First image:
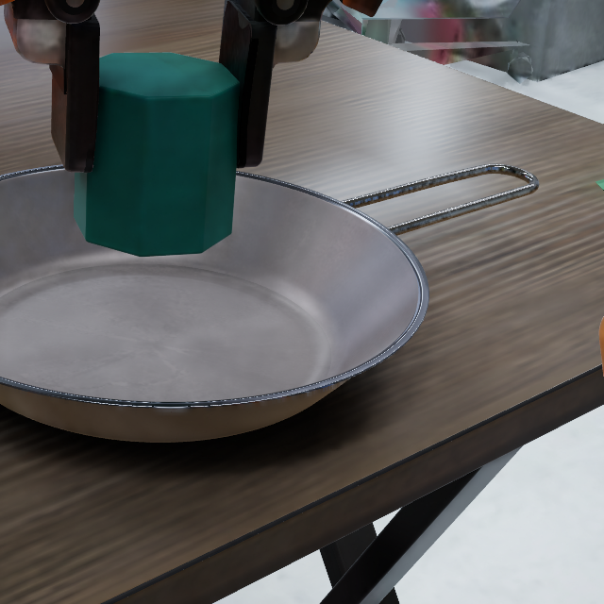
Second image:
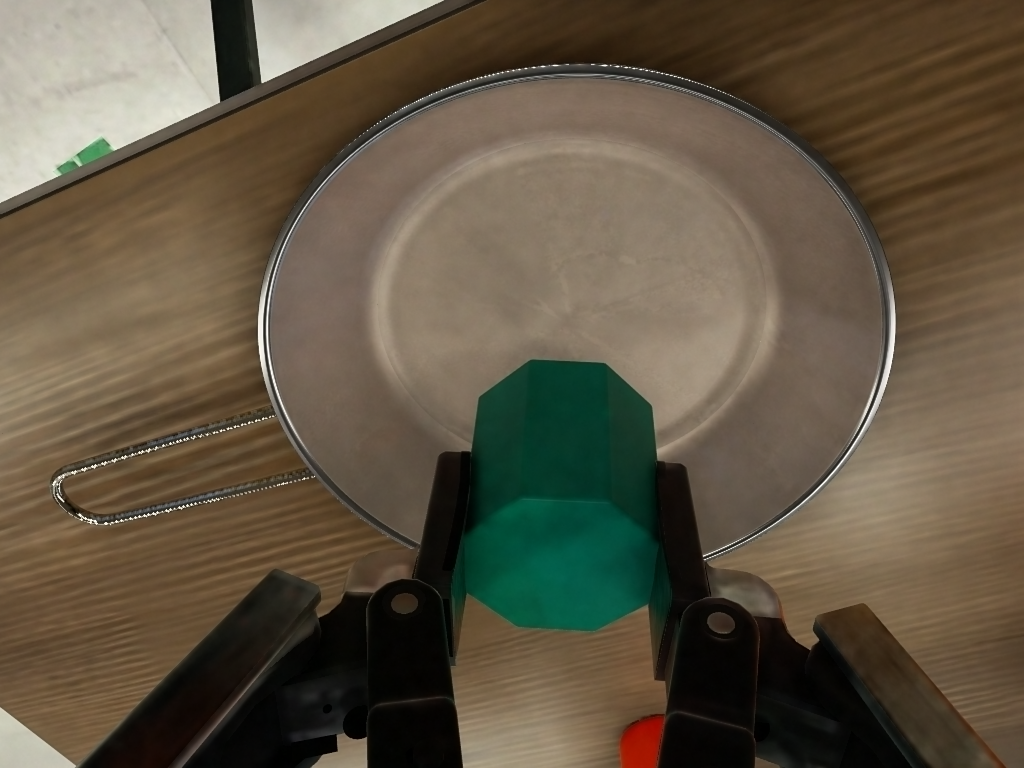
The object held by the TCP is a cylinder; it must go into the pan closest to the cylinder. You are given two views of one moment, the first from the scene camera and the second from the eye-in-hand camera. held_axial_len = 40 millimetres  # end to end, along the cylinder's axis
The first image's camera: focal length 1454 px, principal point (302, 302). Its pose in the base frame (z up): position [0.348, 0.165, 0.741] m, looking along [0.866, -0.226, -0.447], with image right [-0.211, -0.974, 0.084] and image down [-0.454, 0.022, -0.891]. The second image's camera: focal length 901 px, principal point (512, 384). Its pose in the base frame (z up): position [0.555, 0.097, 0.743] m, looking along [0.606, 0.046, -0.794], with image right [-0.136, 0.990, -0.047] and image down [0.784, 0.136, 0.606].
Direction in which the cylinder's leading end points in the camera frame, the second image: [0.06, -0.63, 0.78]
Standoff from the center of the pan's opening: 0.0063 m
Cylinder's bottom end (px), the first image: (152, 227)
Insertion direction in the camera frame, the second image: [0.05, -0.61, 0.79]
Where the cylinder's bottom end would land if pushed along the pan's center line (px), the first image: (151, 249)
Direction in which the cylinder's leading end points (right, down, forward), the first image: [-0.08, 0.90, 0.42]

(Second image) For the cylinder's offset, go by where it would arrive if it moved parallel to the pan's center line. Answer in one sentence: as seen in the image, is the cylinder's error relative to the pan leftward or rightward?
Its error is leftward.
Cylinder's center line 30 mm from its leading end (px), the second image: (561, 529)
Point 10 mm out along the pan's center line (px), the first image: (157, 228)
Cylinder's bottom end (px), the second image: (563, 426)
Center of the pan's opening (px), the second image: (570, 377)
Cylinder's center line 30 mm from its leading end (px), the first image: (157, 112)
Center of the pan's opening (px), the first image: (155, 264)

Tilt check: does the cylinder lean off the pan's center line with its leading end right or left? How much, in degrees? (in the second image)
Right, 0.7°
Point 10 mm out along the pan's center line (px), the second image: (570, 406)

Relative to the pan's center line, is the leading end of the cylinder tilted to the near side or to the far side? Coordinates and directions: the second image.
Near side

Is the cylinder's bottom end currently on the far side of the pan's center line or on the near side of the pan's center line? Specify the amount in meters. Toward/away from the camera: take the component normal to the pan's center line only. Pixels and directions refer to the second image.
Far side, 0.0087 m

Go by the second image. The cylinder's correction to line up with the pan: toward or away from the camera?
Toward
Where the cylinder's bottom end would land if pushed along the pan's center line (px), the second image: (563, 408)
